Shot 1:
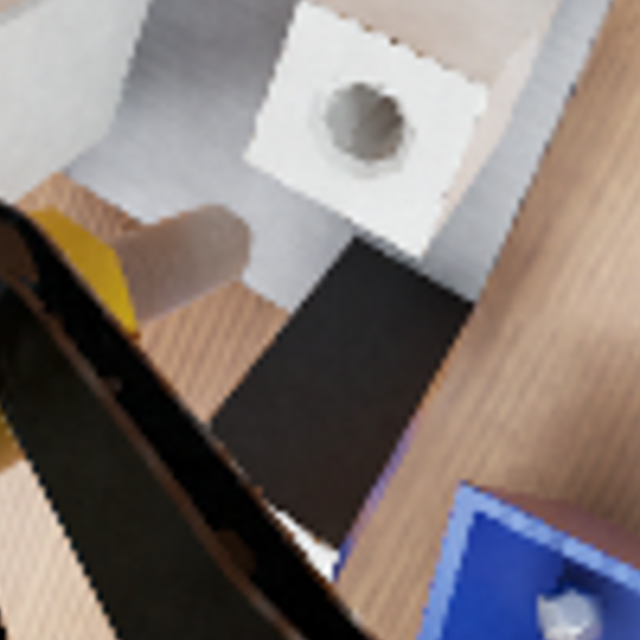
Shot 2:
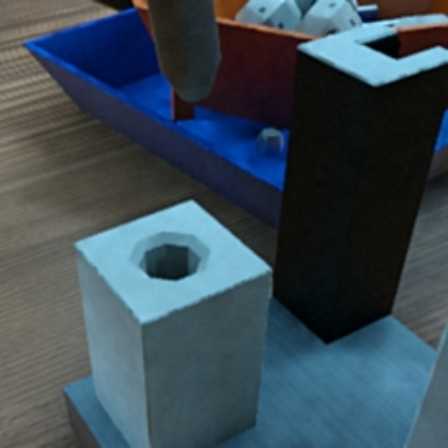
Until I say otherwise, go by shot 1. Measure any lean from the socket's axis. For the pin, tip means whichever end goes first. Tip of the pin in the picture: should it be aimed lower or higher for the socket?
higher

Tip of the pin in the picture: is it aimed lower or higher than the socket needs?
lower

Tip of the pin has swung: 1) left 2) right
2

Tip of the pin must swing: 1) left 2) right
1

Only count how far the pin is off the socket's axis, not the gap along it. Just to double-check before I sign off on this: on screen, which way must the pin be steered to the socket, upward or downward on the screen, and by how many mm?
Upward, 2.2 mm

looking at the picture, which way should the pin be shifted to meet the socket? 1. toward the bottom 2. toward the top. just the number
2

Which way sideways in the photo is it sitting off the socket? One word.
left
